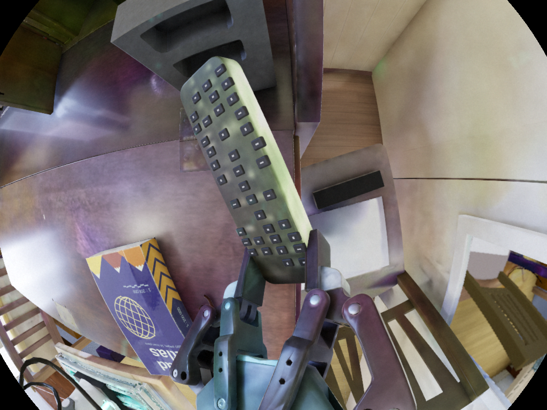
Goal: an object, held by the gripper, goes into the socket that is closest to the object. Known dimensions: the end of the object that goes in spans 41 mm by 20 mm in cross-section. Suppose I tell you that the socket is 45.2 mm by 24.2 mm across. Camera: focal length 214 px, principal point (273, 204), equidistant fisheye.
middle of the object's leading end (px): (205, 72)
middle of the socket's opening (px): (210, 60)
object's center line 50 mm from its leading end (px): (235, 142)
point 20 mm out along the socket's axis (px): (214, 85)
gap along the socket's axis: 10.0 mm
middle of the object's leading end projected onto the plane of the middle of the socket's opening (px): (203, 60)
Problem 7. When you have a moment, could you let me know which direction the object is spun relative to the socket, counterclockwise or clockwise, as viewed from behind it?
Counterclockwise
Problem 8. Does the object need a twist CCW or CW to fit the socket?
It needs a 28° twist CW.
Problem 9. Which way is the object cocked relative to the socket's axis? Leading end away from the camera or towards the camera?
towards
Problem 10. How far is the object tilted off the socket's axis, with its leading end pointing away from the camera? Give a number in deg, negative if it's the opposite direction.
-3
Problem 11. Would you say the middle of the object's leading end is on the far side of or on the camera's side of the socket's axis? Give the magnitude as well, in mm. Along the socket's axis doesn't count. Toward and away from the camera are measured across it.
camera's side, 0.8 mm
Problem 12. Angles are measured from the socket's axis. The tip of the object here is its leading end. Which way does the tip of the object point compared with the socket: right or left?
Left
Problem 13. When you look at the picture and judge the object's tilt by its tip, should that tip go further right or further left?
The tip should go further right.
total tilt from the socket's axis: 13°
